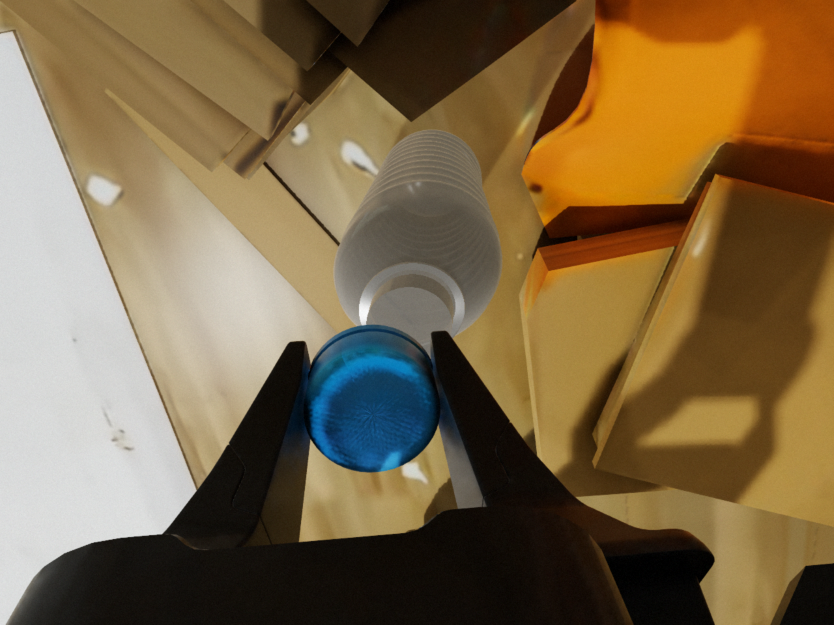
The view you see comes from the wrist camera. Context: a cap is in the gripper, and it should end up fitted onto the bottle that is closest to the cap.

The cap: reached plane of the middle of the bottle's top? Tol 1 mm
no
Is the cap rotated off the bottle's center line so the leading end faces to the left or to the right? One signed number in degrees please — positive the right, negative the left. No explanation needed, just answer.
-4
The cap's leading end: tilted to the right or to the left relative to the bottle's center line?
left
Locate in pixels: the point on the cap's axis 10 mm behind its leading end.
[372, 402]
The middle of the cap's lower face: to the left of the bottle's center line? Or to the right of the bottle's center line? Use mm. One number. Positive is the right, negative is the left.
-9
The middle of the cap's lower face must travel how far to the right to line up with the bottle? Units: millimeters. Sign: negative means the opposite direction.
9
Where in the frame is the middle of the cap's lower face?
[372, 385]
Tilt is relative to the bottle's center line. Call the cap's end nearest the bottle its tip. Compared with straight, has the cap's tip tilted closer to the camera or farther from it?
Farther from the camera.
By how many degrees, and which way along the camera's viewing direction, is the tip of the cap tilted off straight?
9° away from the camera
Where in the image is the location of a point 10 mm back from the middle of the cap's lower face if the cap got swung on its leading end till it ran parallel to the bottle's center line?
[369, 408]
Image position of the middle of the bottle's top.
[409, 326]
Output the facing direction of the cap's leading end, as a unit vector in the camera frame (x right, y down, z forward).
[-0.08, -0.29, 0.95]
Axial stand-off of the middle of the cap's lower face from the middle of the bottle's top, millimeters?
39 mm
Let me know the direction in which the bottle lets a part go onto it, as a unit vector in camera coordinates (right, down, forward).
[0.01, -0.44, 0.90]
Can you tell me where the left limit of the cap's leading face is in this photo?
[307, 382]
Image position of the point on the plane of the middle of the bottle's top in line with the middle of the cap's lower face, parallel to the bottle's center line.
[381, 316]
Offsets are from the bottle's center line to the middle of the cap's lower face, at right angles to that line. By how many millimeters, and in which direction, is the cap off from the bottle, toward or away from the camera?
3 mm toward the camera
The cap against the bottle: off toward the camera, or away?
toward the camera
